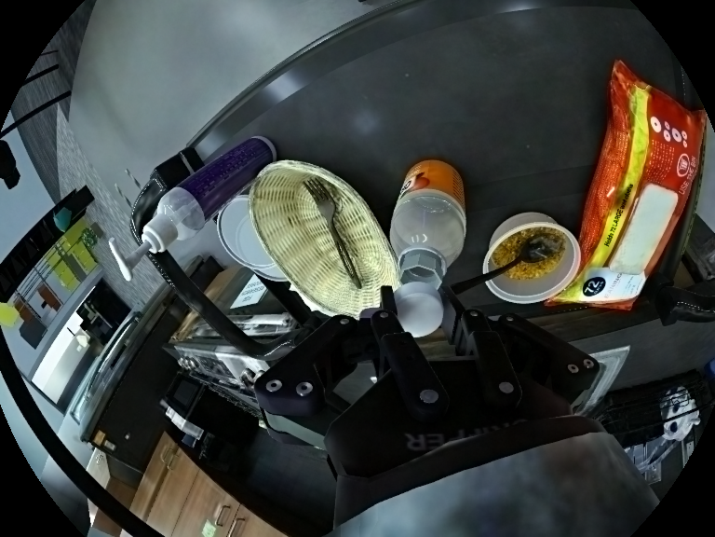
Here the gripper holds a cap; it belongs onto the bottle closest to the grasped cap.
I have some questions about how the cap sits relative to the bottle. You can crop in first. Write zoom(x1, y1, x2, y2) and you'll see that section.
zoom(360, 240, 460, 340)
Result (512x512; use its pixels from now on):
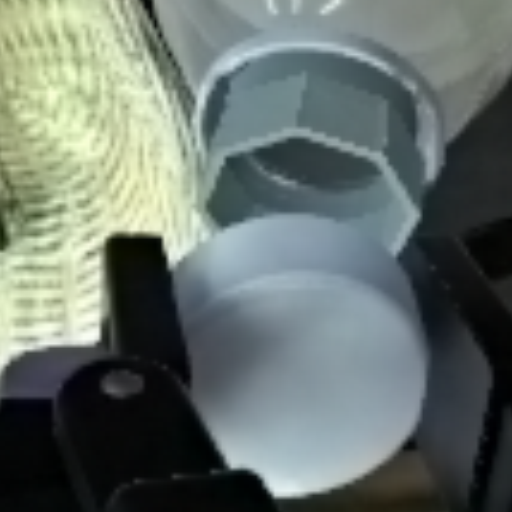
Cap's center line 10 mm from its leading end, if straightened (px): (271, 391)
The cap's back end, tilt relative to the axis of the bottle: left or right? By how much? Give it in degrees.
11° right
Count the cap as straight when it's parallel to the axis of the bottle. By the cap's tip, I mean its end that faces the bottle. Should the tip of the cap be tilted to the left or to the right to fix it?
The tip should be tilted to the right.
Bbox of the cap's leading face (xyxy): [147, 213, 415, 431]
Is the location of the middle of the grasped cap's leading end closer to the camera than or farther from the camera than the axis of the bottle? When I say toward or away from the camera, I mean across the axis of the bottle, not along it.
Farther
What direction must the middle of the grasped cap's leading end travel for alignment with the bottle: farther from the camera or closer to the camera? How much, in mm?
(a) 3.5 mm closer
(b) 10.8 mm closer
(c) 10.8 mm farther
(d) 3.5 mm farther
b
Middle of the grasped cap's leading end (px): (282, 328)
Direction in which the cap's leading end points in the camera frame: [0.09, -0.47, 0.88]
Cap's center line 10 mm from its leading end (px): (290, 377)
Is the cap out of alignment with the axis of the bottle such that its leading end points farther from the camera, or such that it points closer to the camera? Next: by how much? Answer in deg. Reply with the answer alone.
16° farther
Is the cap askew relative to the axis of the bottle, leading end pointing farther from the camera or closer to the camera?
Farther
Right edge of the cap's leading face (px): (414, 335)
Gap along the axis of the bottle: 10.2 mm
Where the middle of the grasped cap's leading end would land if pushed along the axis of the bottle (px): (293, 269)
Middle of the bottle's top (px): (306, 213)
